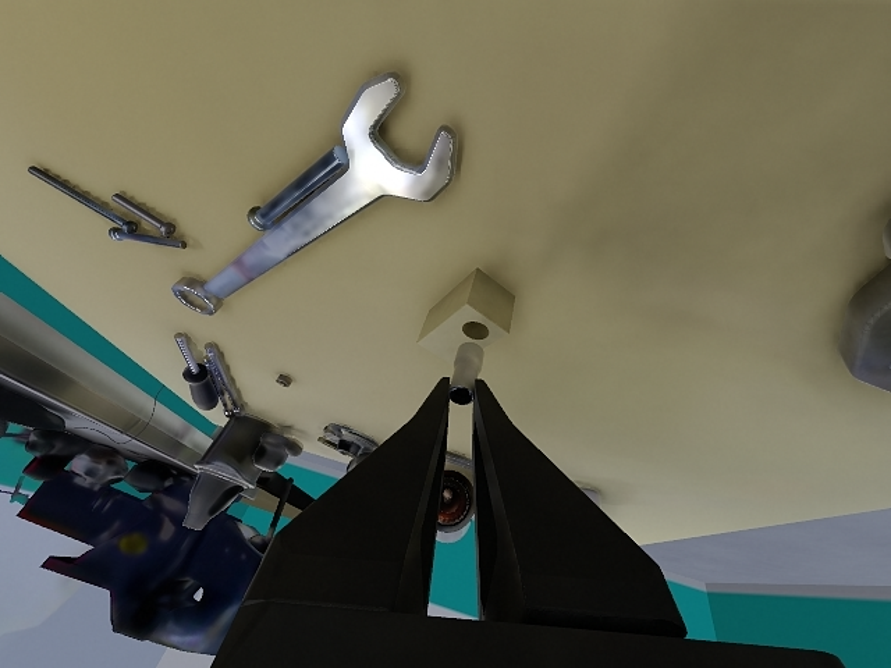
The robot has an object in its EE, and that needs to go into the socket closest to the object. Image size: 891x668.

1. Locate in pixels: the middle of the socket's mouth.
(475, 330)
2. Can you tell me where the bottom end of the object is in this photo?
(470, 352)
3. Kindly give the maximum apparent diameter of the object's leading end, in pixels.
27 px
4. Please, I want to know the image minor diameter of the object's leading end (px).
21 px
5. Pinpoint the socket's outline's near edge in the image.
(477, 322)
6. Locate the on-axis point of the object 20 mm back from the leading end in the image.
(463, 386)
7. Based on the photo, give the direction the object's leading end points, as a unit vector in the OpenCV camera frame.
[0.20, -0.57, 0.80]
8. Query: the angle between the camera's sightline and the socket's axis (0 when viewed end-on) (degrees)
50 deg
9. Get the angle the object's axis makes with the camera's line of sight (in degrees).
39 deg
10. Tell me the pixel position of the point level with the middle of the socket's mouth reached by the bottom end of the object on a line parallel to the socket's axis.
(475, 333)
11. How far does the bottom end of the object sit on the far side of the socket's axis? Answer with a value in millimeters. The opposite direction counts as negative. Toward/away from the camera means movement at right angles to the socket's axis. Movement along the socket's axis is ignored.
+2
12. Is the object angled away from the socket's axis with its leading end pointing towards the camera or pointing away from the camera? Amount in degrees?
away, 15 deg
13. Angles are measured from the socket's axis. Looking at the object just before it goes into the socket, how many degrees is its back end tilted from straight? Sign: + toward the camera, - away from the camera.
+15°
